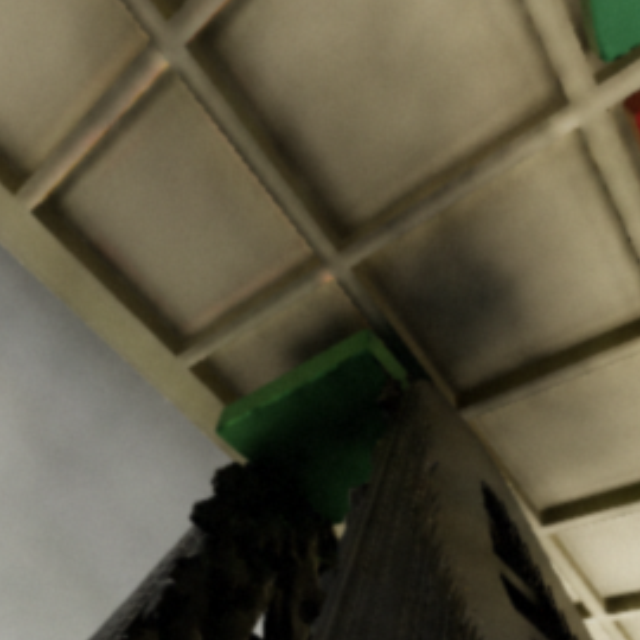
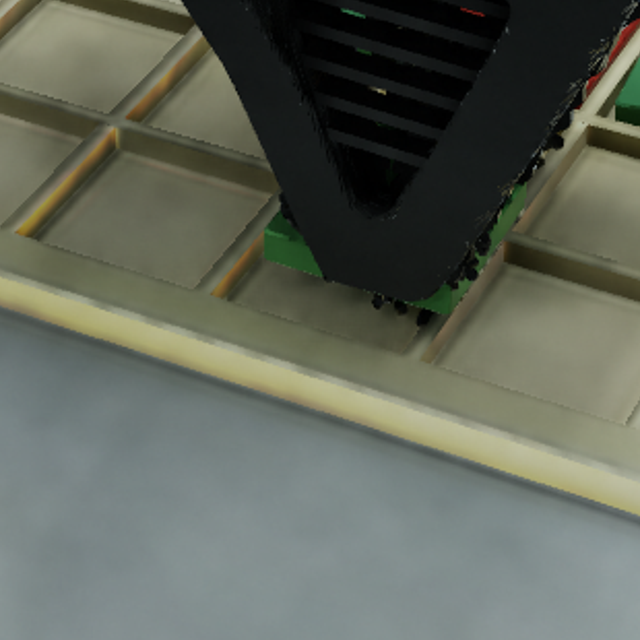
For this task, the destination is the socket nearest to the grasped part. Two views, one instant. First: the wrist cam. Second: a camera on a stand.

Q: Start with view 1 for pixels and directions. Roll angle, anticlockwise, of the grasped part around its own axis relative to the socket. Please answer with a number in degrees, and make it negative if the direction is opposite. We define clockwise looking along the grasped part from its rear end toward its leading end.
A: 1
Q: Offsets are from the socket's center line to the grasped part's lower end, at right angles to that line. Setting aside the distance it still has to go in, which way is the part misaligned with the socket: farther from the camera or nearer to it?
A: Farther
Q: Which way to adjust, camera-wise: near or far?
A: Near.
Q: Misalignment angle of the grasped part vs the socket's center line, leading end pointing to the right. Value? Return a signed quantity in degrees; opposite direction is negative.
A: -1
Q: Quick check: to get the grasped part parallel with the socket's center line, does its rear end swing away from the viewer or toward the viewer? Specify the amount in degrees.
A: toward, 1°
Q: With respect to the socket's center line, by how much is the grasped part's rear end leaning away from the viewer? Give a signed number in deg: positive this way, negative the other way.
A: 1
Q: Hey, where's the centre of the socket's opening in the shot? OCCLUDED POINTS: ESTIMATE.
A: x=312, y=392
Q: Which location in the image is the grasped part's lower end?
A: x=345, y=429
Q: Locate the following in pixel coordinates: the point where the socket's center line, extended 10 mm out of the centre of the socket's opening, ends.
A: x=302, y=439
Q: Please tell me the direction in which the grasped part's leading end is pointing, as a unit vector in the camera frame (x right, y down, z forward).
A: [0.16, -0.66, 0.73]
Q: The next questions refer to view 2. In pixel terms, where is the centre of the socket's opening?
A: x=350, y=265
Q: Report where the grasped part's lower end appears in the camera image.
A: x=395, y=232
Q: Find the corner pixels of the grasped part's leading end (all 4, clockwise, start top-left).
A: x=346, y=153, x=526, y=205, x=449, y=317, x=261, y=260
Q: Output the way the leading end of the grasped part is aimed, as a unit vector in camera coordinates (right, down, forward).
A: [0.00, 0.73, 0.68]
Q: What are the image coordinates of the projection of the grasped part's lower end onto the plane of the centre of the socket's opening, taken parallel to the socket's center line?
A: x=394, y=262
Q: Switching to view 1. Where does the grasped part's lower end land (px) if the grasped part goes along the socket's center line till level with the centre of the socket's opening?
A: x=348, y=406
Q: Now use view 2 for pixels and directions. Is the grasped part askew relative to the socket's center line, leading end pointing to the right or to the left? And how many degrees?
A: left, 2°
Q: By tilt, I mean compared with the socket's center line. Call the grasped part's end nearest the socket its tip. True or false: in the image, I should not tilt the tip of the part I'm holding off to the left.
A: True
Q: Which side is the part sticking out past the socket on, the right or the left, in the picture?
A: right
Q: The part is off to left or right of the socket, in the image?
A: Right
